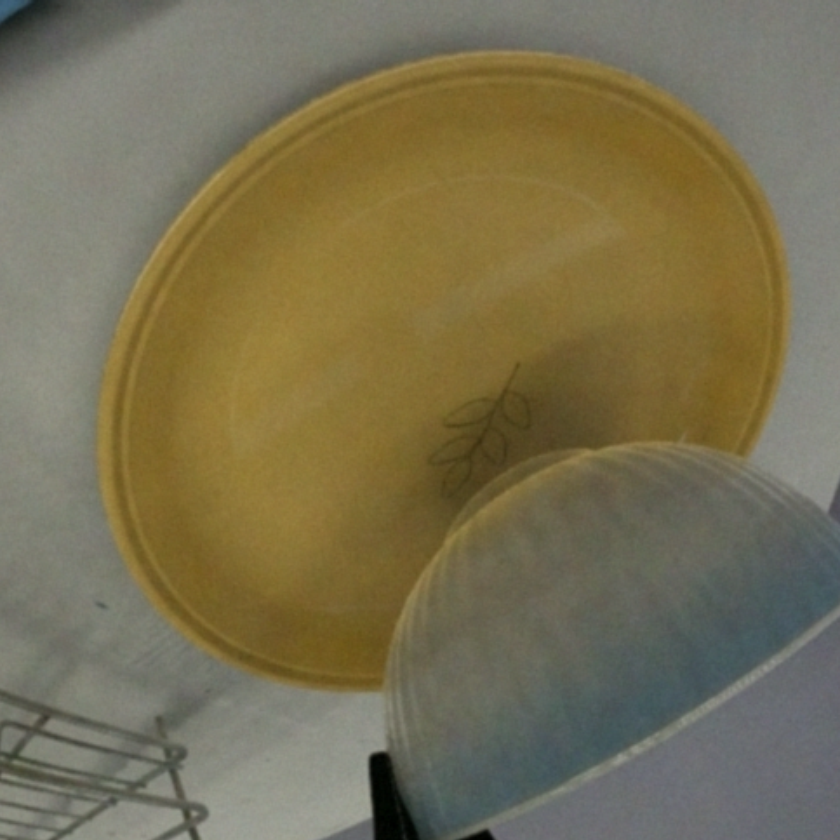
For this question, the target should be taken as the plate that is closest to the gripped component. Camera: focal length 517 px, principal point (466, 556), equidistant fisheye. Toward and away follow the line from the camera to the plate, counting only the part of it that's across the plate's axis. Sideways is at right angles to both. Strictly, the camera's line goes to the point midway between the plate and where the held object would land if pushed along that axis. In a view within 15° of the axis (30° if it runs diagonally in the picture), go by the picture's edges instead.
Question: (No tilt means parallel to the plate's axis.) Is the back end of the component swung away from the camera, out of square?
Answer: Yes

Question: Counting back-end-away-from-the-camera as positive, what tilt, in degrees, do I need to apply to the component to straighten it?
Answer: -10.2 degrees

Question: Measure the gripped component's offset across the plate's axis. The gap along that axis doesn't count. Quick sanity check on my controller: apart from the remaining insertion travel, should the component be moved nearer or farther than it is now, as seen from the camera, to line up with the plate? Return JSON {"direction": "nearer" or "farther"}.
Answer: {"direction": "nearer"}
